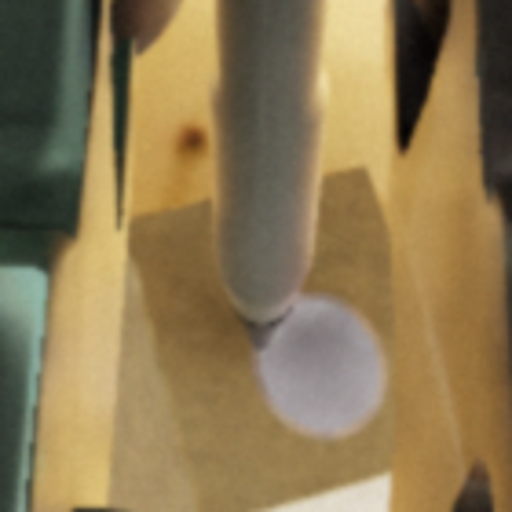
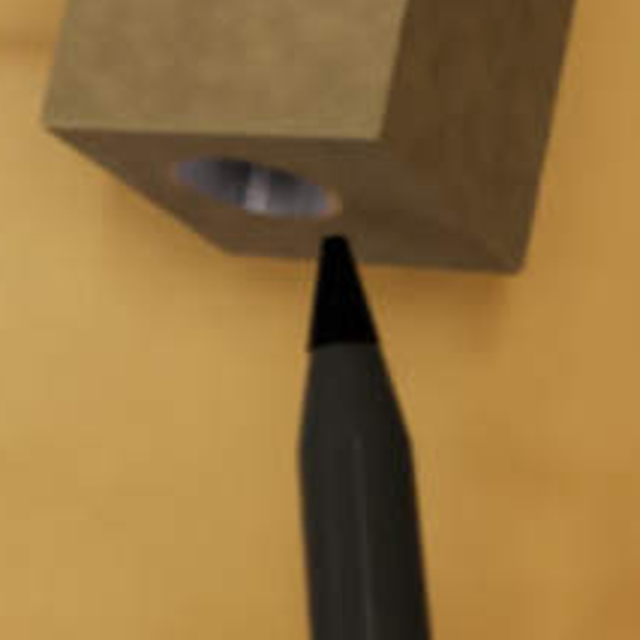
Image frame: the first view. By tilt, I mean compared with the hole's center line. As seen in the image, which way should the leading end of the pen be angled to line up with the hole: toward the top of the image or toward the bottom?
top
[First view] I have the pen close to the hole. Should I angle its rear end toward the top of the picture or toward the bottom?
Bottom
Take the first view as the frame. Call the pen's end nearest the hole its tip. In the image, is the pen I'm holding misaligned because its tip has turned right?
Yes
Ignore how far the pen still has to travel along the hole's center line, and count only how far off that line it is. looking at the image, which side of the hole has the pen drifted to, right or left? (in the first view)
left
